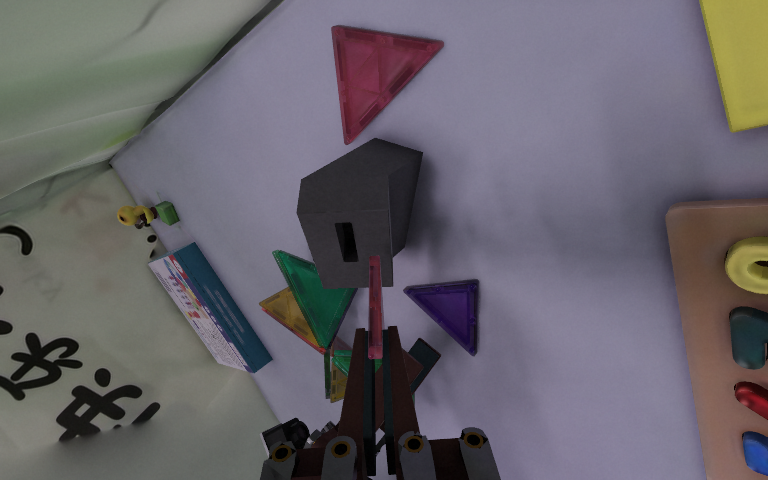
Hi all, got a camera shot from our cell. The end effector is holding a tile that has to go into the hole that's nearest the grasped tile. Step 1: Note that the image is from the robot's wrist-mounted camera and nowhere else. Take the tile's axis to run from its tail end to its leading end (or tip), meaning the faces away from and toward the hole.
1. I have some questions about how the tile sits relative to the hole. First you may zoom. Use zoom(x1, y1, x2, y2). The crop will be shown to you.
zoom(270, 160, 480, 370)
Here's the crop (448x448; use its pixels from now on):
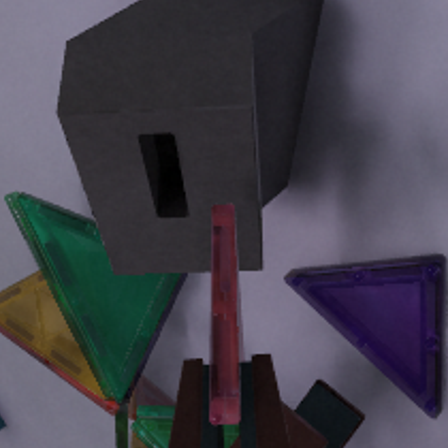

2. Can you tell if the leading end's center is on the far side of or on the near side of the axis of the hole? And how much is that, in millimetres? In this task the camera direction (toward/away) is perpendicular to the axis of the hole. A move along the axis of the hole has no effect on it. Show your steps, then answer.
Leading end at (222, 204), hole at (165, 178)
Gap along the axis ≈ 9.8 mm
Pushed straight in, it lands at (223, 173)
Its miss has a component of 6.6 px to the near side
Scale that way ≈ 2.09 px/mm
Offset = 6.6 / 2.09 = 3.2 mm
So: near side, 3.2 mm

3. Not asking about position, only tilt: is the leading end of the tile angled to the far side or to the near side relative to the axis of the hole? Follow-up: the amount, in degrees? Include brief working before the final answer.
If it were straight, the tile would be seen about 58° from end-on
It's seen about 79° from end-on
Its tail end leans 79 - 58 = 21° to the far side, so its leading end points to the near side
So: near side, 21 degrees

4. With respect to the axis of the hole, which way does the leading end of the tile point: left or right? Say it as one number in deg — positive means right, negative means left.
-4

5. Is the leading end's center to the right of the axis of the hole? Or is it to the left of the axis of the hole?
right

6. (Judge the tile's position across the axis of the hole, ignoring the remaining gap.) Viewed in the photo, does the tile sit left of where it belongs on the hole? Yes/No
No

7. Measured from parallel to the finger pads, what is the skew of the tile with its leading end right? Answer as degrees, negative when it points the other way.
1
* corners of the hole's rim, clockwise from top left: (136, 134), (174, 132), (189, 217), (157, 218)
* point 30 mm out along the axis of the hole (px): (160, 278)
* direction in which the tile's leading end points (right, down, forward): [-0.05, -0.97, 0.22]
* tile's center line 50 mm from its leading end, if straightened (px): (222, 388)
